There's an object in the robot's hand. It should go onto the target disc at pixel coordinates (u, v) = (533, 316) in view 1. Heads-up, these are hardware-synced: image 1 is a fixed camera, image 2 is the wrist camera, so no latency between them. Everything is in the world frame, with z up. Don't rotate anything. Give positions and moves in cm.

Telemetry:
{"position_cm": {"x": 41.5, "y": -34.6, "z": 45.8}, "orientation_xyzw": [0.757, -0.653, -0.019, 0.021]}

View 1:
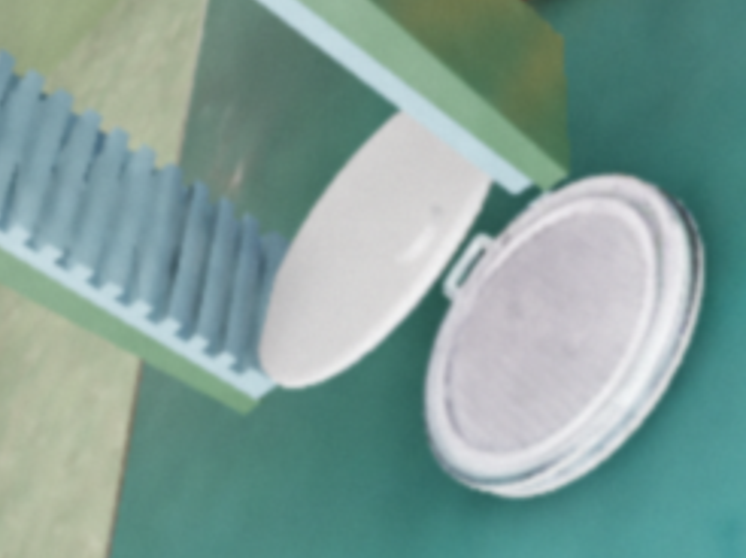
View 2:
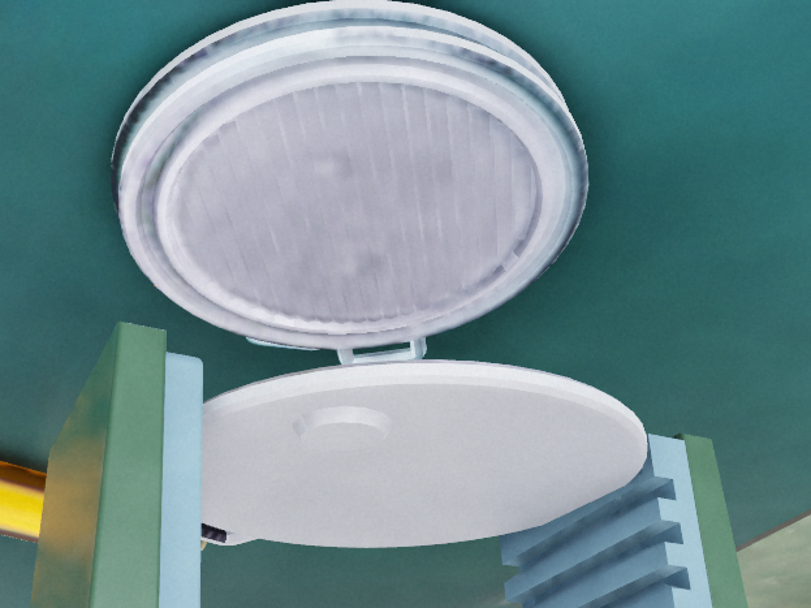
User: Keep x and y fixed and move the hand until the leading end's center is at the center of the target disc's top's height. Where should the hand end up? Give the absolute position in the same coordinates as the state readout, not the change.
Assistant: {"x": 41.5, "y": -34.6, "z": 43.6}

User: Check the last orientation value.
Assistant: [0.757, -0.653, -0.019, 0.021]

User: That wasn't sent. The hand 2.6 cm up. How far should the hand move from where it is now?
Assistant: {"x": 0.0, "y": 0.0, "z": 2.6}
